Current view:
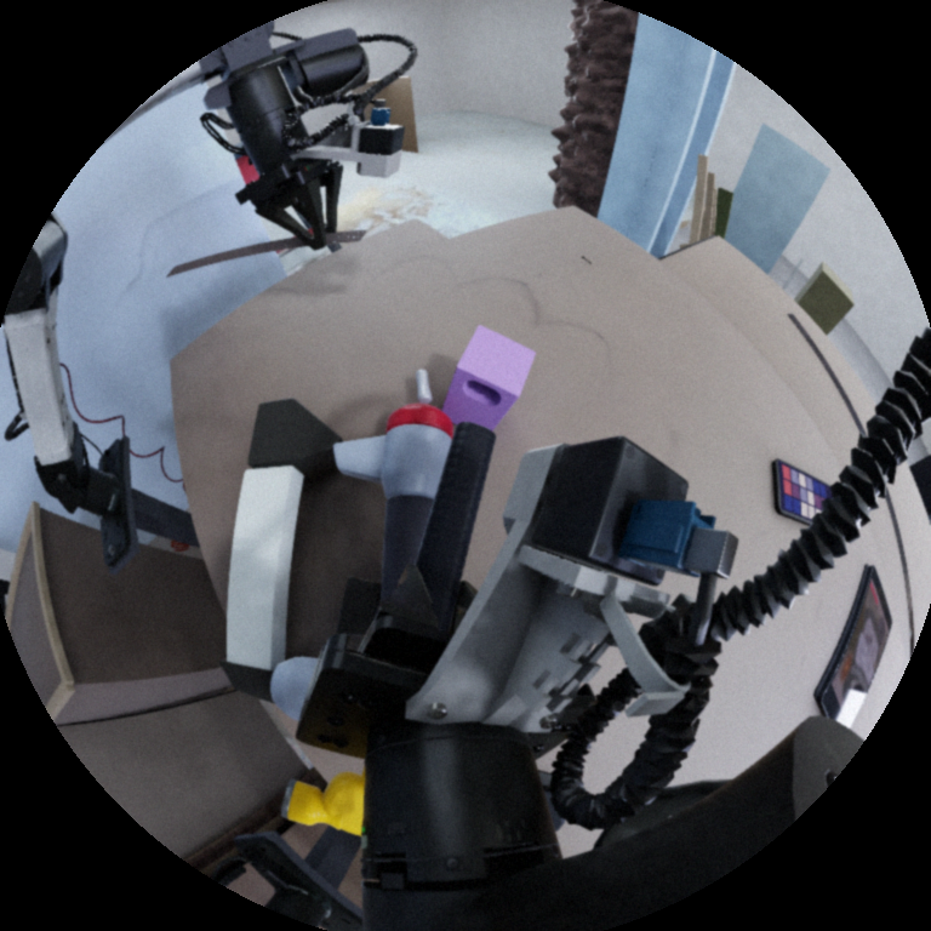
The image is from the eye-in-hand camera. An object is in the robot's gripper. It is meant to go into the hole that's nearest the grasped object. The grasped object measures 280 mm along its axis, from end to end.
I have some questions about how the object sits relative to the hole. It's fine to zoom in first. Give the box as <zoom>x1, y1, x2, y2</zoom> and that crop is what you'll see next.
<zoom>360, 330, 640, 610</zoom>
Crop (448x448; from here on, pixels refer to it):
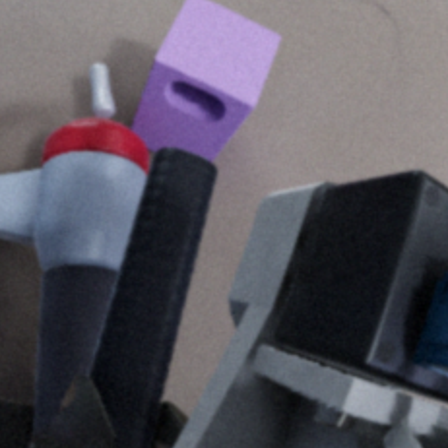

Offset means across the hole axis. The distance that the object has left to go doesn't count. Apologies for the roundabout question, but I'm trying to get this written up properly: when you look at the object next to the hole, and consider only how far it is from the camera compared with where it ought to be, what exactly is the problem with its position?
It's too close to the camera

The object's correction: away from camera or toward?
Away from the camera.

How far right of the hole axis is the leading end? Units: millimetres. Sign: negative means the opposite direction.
+7.4

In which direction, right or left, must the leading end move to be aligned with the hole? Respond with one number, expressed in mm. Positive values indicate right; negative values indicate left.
-7.4

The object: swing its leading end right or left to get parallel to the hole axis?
right

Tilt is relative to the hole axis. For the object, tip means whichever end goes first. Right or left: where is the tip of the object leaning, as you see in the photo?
left

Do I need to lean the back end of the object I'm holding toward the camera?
No.

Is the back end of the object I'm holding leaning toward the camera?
Yes.

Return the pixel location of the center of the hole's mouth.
[194, 102]

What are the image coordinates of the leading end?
[185, 163]

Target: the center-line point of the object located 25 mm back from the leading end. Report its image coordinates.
[172, 211]

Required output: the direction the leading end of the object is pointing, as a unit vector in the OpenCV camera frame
[0.23, -0.84, 0.49]

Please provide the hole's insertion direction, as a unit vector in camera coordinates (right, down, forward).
[0.37, -0.87, 0.33]

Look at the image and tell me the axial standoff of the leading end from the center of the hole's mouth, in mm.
36.8

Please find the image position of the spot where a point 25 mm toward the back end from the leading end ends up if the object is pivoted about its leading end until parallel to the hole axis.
[163, 213]

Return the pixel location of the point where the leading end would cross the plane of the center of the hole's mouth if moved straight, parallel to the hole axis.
[212, 99]

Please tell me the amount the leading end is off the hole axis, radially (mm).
11.6
